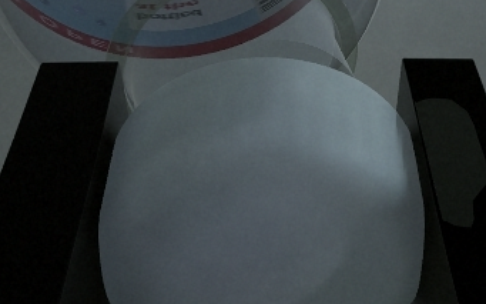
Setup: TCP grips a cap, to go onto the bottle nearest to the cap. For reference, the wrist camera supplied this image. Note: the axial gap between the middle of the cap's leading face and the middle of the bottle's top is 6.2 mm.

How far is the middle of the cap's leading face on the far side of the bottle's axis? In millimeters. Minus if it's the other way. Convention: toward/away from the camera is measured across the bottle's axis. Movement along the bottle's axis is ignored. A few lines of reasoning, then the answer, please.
Leading end at (266, 179), bottle at (256, 132)
Gap along the axis ≈ 6.2 mm
Pushed straight on, it lands at (253, 136)
Its miss has a component of 2.3 px farther from the camera
Scale that way ≈ 7.31 px/mm
Offset = 2.3 / 7.31 = 0.3 mm
Answer: 0.3
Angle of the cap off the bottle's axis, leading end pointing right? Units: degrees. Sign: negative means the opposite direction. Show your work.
Leading end at (266, 179)
10 mm back along its center line: (265, 263)
If it were straight, that would be at (292, 263)
The difference has a component of 25.6 px left
At about 12.17 px/mm, that's 25.6 / 12.17 = 2.1 mm
Its back end leans asin(2.1 / 10) = 12° that way, so its leading end points right
Answer: 12
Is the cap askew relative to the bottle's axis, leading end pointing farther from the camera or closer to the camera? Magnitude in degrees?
Farther, 5°
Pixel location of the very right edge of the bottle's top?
(363, 98)
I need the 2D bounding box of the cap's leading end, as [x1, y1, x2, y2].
[111, 53, 416, 280]
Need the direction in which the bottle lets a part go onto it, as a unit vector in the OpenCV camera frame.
[-0.29, -0.59, 0.75]
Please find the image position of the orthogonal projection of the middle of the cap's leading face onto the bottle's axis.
(269, 176)
